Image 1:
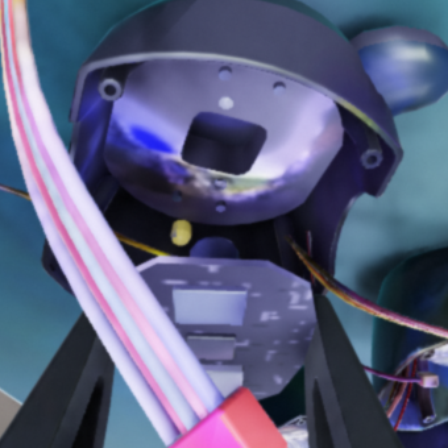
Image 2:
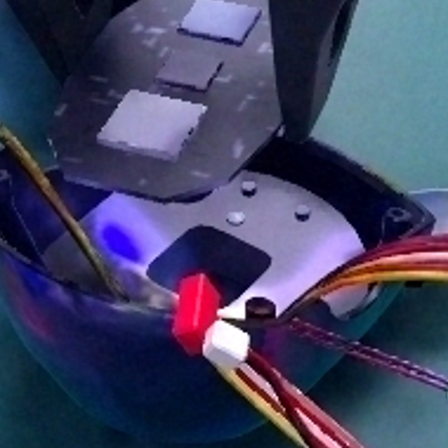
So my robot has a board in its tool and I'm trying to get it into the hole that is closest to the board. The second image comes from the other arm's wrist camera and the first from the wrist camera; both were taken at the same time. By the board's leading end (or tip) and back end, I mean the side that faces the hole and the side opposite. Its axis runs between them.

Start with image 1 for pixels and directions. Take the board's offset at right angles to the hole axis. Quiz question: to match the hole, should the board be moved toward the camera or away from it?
Toward it
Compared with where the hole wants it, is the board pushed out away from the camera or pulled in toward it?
Pushed out
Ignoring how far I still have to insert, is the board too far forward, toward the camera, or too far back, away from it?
It's too far back.
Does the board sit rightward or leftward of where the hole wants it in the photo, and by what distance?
Leftward, 0.7 mm
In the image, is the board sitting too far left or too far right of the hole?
Left
